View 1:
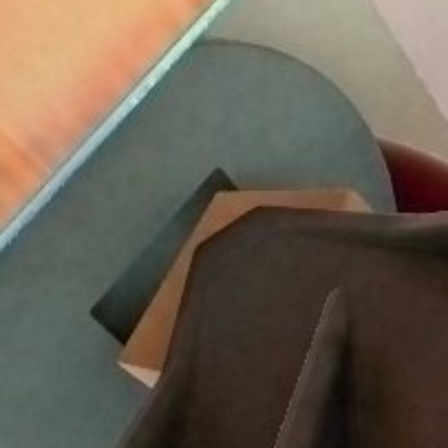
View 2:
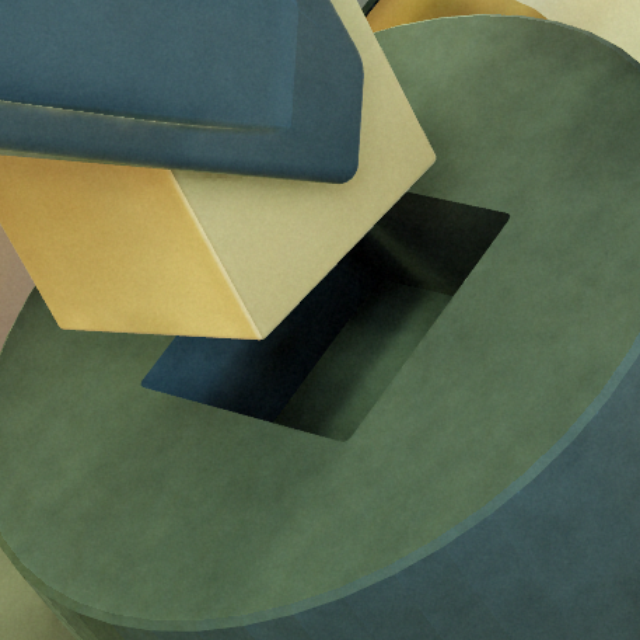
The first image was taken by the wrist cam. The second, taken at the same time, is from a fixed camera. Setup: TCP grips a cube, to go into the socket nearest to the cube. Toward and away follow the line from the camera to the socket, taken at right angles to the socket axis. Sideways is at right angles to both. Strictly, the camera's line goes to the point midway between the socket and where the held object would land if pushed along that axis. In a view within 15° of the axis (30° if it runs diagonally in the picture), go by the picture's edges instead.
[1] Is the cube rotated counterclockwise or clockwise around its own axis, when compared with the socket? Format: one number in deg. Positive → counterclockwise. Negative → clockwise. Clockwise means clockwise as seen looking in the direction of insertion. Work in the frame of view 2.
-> 5

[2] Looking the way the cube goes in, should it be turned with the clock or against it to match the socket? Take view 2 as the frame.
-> With it

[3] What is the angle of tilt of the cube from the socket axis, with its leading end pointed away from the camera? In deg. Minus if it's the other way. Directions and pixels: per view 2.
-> -11

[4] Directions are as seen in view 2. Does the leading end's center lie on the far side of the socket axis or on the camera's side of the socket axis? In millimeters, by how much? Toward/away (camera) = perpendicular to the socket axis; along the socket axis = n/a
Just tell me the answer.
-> 0 mm

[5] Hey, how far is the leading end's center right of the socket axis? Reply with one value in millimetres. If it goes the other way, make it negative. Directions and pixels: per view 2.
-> -3
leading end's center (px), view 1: (235,328)
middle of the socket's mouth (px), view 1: (210,296)
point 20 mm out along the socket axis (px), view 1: (283,337)
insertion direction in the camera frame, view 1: [-0.58, -0.23, 0.78]
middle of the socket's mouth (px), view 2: (323,300)
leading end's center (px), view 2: (249,245)
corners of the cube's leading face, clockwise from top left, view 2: (58,331), (235,157), (440,158), (264,342)
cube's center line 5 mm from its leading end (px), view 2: (227,204)
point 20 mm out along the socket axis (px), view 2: (229,168)
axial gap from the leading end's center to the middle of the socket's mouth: 11 mm
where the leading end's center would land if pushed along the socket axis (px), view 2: (302,318)
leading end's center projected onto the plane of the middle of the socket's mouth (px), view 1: (196,305)

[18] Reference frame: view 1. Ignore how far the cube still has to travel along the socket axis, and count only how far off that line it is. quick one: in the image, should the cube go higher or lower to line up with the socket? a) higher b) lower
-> a

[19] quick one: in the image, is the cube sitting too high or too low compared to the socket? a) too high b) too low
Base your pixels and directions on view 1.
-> b
